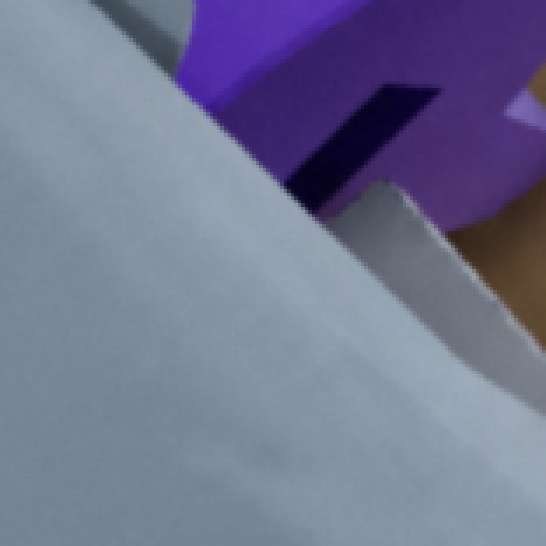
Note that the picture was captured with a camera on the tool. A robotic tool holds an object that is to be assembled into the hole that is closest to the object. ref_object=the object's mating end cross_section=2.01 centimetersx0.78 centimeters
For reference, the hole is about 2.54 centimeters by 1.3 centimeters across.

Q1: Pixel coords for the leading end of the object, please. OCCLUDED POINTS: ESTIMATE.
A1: [288, 266]
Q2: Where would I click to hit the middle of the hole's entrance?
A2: [295, 202]
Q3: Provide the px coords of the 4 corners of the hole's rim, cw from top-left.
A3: [140, 322], [383, 83], [443, 88], [217, 308]
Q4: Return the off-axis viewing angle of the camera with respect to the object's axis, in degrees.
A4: 74°
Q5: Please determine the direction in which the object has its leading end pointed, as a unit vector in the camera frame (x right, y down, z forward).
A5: [-0.65, -0.74, 0.18]
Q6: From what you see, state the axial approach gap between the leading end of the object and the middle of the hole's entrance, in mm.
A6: 3 mm
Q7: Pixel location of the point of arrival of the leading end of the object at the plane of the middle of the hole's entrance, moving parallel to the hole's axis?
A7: [265, 238]
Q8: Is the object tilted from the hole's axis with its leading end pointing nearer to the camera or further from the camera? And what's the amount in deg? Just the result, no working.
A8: Further, 4°
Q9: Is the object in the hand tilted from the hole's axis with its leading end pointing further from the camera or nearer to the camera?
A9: Further
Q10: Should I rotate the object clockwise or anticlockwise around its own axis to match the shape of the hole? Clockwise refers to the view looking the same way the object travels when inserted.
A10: Anticlockwise
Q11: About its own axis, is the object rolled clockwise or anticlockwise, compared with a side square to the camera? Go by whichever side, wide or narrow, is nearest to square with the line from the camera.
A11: Anticlockwise
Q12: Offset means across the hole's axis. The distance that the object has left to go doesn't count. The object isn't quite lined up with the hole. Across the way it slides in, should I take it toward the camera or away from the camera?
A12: toward
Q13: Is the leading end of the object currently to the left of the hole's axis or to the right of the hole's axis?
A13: Left
